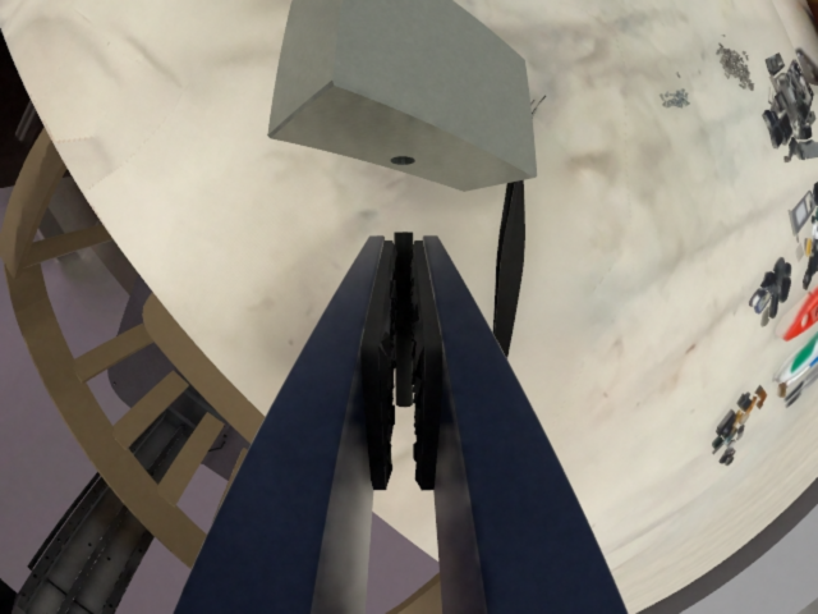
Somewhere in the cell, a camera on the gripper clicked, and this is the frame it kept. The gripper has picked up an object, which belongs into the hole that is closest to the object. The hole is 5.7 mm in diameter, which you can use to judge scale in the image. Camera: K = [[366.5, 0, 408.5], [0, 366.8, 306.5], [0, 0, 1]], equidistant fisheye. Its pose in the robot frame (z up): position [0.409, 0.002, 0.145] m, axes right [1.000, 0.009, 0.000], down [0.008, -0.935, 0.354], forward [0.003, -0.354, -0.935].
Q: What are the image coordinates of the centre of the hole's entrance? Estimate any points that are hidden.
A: (402, 160)
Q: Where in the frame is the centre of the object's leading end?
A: (403, 232)
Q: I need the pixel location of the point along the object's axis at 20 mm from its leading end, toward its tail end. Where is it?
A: (403, 312)
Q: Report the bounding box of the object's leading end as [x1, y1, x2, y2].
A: [393, 231, 413, 232]
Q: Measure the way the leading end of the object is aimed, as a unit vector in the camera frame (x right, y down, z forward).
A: [0.00, -0.98, -0.17]
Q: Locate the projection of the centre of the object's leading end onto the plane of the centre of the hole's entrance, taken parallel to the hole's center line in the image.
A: (404, 172)
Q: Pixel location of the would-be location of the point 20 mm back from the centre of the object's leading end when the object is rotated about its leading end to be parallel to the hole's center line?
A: (402, 313)
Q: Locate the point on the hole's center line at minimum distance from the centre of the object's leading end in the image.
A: (401, 226)
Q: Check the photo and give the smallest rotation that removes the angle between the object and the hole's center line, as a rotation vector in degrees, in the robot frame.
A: [-8, 0, -1]
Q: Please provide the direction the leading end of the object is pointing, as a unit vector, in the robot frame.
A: [-0.01, 0.98, -0.19]
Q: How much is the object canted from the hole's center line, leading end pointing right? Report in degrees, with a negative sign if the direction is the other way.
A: -1
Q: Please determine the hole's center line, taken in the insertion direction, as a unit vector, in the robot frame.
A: [0.00, 0.95, -0.32]
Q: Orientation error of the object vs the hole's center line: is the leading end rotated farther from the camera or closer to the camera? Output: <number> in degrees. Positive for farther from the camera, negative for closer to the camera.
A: -8
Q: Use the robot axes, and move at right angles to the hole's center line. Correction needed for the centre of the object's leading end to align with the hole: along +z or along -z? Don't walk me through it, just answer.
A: +z
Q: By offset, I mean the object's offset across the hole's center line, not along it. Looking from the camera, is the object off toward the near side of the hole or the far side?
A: Far side
